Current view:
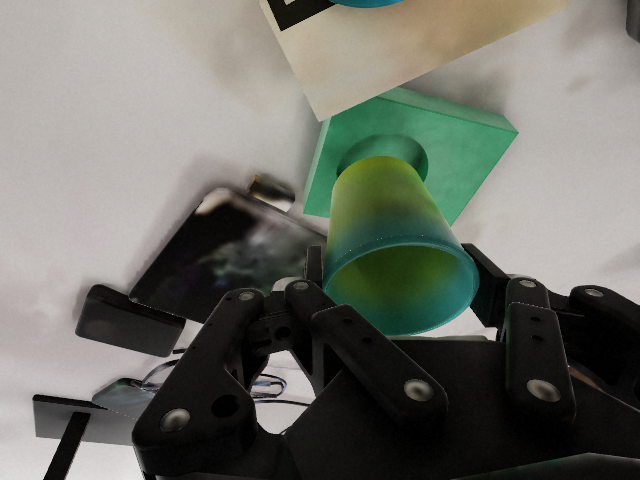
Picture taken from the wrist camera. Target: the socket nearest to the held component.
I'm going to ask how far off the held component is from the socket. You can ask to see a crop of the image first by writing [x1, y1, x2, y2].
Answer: [200, 80, 480, 360]
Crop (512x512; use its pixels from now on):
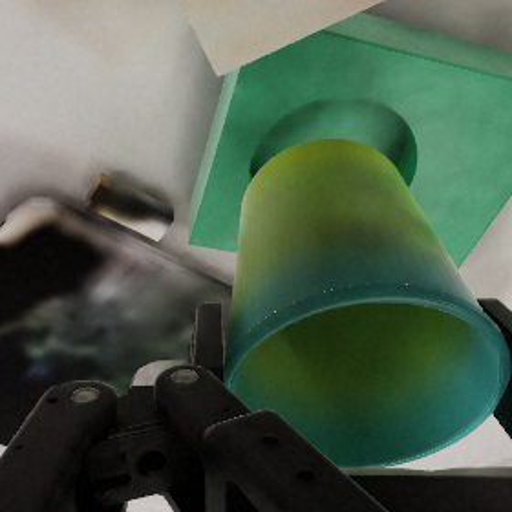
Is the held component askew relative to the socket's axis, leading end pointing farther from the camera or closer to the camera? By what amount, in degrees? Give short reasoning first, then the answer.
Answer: If it were straight, the held component would be seen about 39° from end-on
It's seen about 37° from end-on
Its back end leans 39 - 37 = 2° closer to the camera, so its leading end points farther from the camera
Final answer: 2° farther
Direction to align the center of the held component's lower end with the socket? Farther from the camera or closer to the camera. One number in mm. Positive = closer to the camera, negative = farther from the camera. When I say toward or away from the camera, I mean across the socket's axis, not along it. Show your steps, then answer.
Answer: Leading end at x=321, y=207, socket at x=332, y=173
Gap along the axis ≈ 20.9 mm
Pushed straight in, it lands at x=312, y=169
Its miss has a component of 8.9 px closer to the camera
Scale that way ≈ 2.37 px/mm
Offset = 8.9 / 2.37 = 3.8 mm
Final answer: -3.8
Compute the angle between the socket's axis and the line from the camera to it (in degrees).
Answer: 36
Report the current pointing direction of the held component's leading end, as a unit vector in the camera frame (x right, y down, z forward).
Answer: [0.00, -0.69, 0.73]
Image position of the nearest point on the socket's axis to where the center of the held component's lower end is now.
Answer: x=342, y=210
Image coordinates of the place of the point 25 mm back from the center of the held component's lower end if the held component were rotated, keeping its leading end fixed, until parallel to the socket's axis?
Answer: x=334, y=260
